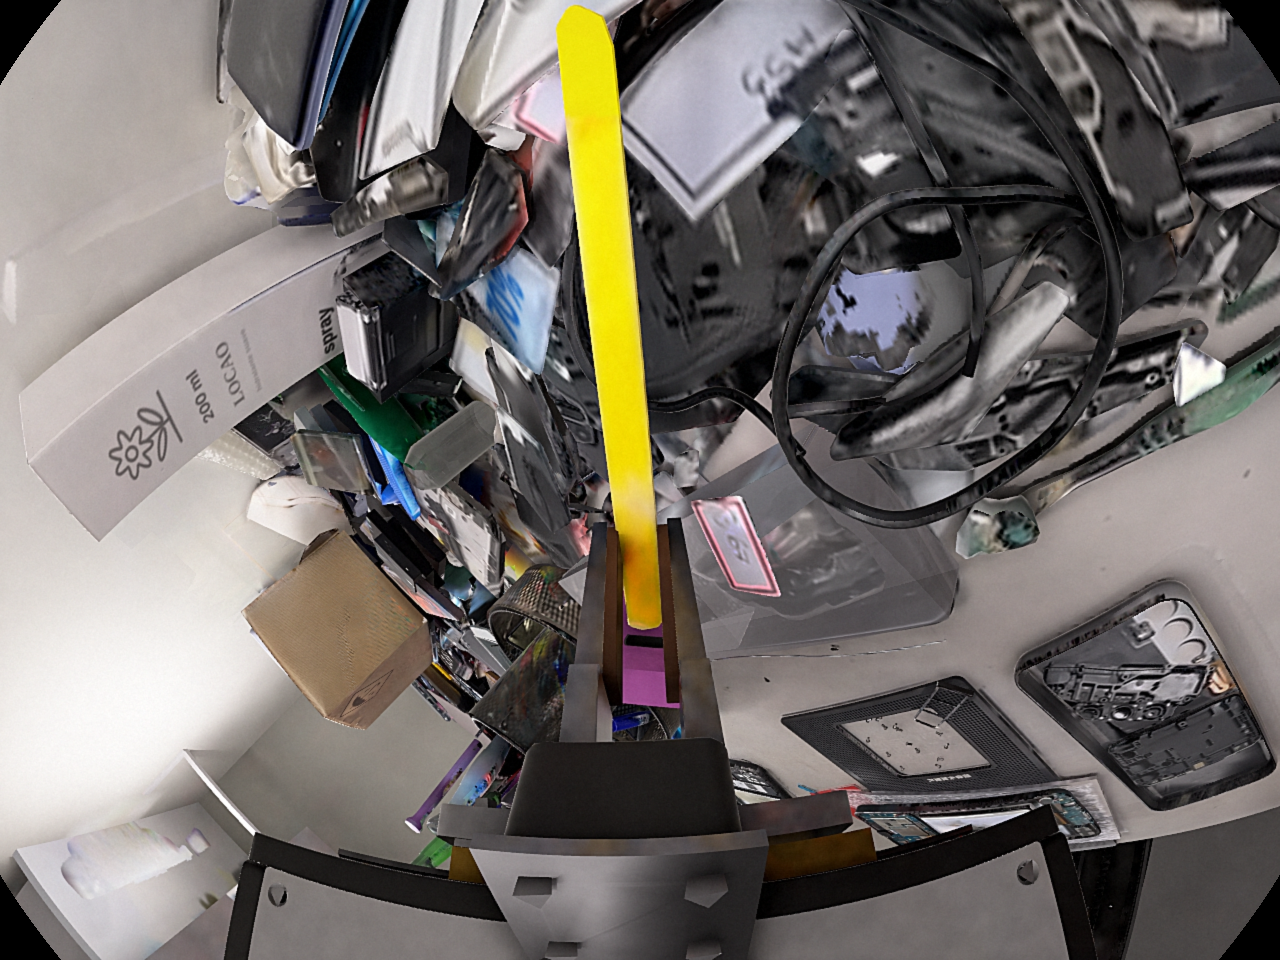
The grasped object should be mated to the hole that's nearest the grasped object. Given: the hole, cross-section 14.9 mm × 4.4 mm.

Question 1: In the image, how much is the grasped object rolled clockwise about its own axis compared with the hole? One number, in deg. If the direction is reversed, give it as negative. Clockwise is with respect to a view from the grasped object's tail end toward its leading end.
-8
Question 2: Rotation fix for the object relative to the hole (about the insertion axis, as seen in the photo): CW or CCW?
CW
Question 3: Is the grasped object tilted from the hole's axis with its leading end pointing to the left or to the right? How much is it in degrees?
1° left
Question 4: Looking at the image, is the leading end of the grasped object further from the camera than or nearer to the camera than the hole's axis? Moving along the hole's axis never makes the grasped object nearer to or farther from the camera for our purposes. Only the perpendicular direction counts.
Nearer
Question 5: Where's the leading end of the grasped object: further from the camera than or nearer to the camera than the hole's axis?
Nearer
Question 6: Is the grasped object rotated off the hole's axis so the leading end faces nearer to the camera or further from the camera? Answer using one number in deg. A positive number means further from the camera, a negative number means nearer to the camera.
-1
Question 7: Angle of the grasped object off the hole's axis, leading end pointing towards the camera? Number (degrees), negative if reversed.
1
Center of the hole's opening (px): (646, 641)
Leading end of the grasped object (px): (646, 628)
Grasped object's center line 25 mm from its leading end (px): (641, 582)
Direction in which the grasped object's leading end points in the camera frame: [0.07, 0.76, 0.64]
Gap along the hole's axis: 12.0 mm
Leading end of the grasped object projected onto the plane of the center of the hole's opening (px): (648, 647)
